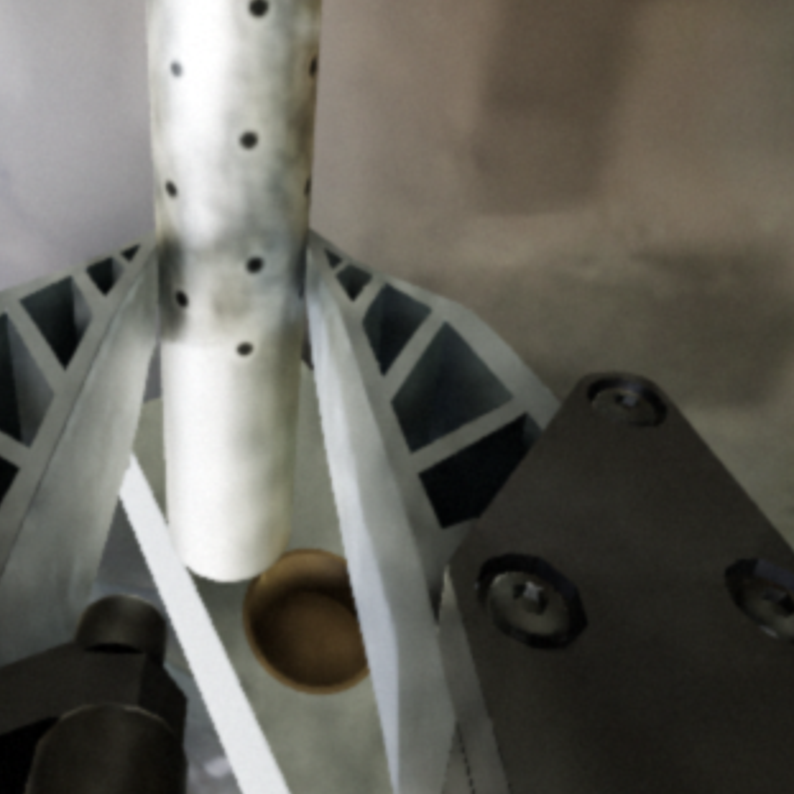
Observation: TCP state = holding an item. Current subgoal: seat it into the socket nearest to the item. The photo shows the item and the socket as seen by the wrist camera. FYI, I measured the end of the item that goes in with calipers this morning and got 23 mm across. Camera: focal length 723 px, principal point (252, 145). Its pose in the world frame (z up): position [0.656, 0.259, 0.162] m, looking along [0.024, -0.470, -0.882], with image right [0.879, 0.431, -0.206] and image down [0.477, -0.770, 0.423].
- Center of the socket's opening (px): (313, 615)
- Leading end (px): (230, 523)
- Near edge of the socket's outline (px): (311, 686)
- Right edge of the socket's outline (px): (379, 623)
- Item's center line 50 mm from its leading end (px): (231, 305)
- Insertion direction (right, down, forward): [-0.04, 0.90, 0.44]
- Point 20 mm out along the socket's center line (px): (322, 548)
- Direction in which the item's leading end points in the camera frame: [-0.02, 0.91, 0.41]
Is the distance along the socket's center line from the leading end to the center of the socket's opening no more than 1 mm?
No
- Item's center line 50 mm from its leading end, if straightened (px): (238, 311)
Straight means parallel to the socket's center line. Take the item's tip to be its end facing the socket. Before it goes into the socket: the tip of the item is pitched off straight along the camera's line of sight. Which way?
Toward the lens
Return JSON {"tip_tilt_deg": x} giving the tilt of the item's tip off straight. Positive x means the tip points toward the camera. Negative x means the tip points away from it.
{"tip_tilt_deg": 2}
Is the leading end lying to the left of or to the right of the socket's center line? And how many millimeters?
Left, 17 mm
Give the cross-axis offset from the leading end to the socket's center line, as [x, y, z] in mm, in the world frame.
[16.0, 7.0, 0.4]
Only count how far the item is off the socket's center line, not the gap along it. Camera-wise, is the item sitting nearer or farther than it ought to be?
farther
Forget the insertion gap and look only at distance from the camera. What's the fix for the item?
Move it toward the camera.
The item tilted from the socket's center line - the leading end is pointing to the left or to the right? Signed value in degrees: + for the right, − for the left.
+1
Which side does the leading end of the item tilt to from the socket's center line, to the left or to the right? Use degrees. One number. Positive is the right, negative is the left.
+1
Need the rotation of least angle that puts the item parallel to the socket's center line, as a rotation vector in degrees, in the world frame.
[1, 1, -2]
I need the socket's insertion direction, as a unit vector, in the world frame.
[0.40, -0.91, 0.00]
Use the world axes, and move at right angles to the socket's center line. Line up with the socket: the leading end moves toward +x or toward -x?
+x
